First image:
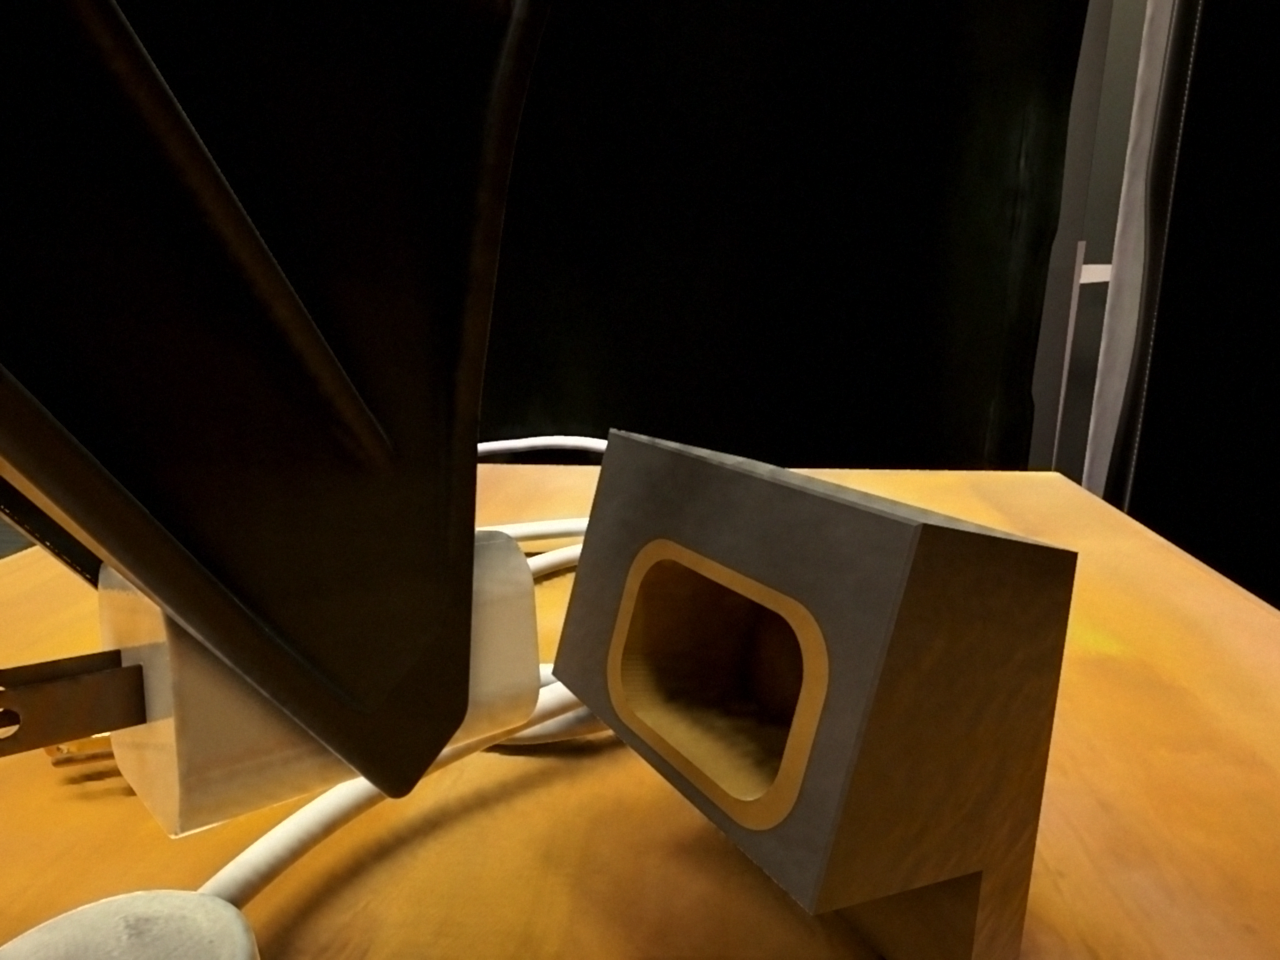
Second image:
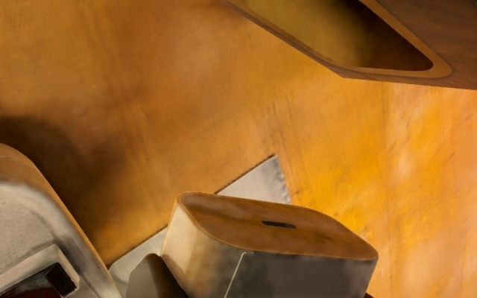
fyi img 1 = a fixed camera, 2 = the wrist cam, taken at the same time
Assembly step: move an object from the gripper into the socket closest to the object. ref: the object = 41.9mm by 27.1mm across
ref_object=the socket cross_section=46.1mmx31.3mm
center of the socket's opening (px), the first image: [699, 668]
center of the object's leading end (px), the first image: [457, 617]
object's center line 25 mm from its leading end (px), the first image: [284, 652]
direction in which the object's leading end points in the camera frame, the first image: [0.73, -0.06, 0.68]
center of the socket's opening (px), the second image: [338, 33]
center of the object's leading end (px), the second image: [279, 224]
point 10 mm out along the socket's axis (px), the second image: [325, 75]
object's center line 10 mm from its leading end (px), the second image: [264, 267]
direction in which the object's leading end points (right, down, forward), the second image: [0.29, -0.94, -0.20]
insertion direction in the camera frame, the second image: [0.30, -0.95, 0.04]
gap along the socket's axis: 44.4 mm
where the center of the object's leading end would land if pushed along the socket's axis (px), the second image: [341, 22]
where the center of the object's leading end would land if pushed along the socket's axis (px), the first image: [685, 627]
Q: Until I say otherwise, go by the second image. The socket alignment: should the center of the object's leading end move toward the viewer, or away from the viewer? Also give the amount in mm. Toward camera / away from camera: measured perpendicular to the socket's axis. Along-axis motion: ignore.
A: away, 8.1 mm
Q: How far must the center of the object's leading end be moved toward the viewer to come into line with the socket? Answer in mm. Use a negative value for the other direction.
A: -8.1
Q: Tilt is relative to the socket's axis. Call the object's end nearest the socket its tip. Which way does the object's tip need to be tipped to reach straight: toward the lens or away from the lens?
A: Away from the lens, by 14°.
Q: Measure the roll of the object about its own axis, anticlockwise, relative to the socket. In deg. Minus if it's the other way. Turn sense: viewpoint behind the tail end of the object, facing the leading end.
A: 14
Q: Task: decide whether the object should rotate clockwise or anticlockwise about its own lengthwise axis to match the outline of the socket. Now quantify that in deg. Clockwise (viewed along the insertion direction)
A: clockwise, 14 deg
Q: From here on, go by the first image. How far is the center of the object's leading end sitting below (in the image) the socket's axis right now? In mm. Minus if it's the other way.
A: -7.0
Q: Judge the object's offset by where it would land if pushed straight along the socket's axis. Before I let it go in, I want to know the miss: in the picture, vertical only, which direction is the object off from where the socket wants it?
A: Up
